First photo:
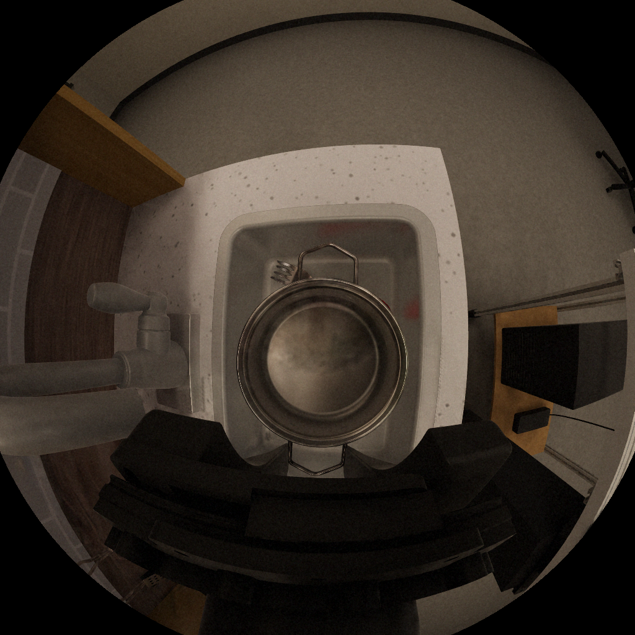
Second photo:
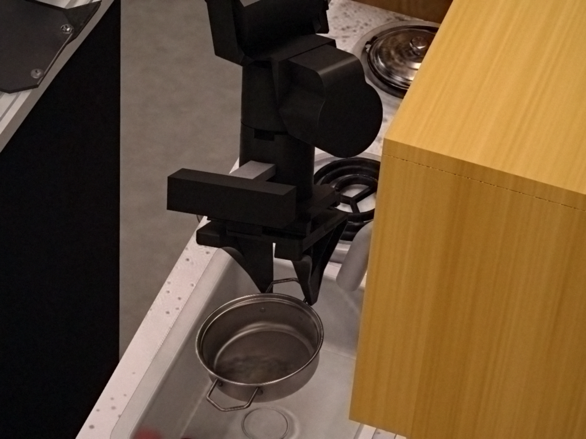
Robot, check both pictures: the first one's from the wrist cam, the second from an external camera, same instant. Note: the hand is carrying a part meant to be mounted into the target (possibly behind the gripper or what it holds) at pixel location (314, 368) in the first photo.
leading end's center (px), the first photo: x=322, y=360
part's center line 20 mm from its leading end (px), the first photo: x=322, y=363
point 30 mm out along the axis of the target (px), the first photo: x=304, y=376
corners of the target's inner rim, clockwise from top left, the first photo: x=231, y=228, x=416, y=218, x=402, y=500, x=230, y=478
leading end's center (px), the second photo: x=264, y=364
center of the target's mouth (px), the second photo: x=276, y=372
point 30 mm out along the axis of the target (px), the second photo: x=278, y=346
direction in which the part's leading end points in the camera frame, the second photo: [0.12, 0.74, 0.66]
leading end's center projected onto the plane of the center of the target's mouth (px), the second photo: x=263, y=376
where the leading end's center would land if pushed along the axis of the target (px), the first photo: x=325, y=358

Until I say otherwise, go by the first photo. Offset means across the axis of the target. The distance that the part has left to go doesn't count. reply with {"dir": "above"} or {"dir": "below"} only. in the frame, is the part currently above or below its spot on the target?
{"dir": "above"}

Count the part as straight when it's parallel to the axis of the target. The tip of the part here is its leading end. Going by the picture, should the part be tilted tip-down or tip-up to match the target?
tip-up

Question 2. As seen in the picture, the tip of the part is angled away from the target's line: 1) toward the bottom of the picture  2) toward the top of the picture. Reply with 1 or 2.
1

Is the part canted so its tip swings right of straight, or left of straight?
Left

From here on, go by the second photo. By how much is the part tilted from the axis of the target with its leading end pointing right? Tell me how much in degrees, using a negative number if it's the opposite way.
10

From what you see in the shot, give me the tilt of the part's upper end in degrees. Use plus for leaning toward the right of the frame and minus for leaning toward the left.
-10°
